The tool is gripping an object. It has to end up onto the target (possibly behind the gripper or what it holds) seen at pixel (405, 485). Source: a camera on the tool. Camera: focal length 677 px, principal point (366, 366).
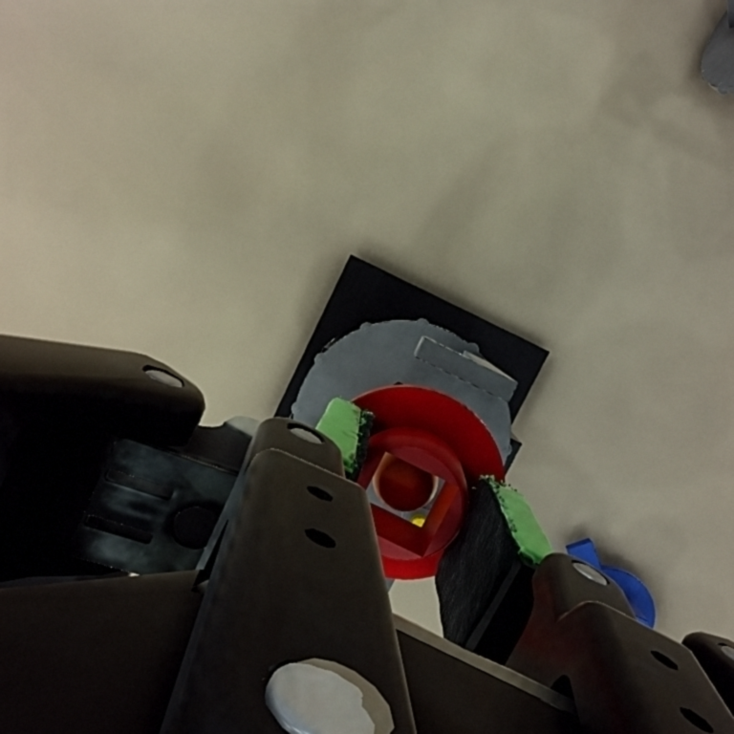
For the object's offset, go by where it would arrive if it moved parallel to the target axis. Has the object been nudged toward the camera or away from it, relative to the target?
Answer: Toward it
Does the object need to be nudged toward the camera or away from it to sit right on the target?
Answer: Away from it
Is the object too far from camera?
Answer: No
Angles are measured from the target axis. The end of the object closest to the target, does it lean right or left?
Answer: It leans right.
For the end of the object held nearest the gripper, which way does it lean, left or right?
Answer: left
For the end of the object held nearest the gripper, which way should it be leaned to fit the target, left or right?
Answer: right
